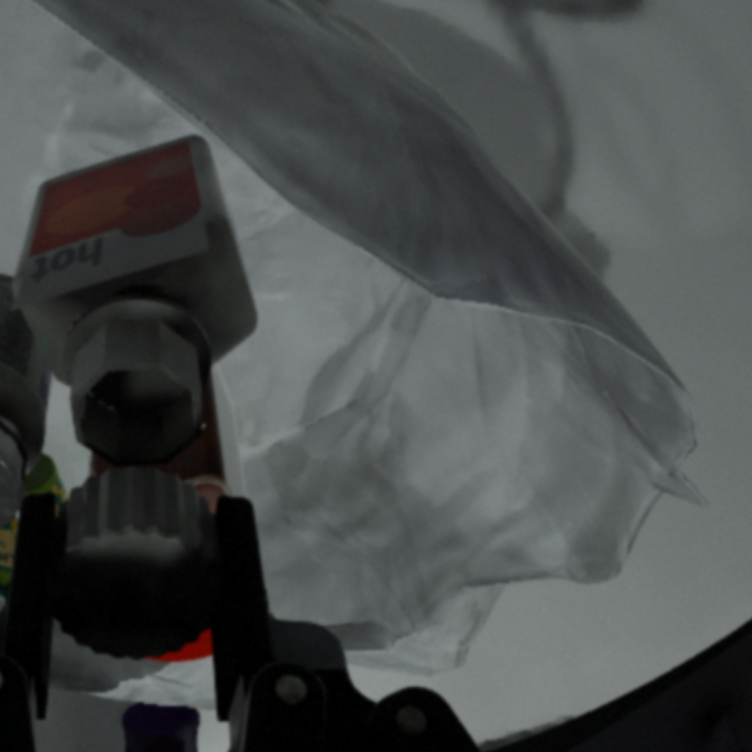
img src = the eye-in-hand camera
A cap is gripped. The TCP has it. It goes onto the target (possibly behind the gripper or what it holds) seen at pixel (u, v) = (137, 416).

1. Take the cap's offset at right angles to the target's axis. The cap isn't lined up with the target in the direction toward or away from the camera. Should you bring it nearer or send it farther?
Nearer

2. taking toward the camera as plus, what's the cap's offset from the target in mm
-17.0 mm

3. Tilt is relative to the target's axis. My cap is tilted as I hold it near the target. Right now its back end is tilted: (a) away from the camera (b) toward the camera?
b

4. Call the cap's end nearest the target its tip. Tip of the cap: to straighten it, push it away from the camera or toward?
Toward
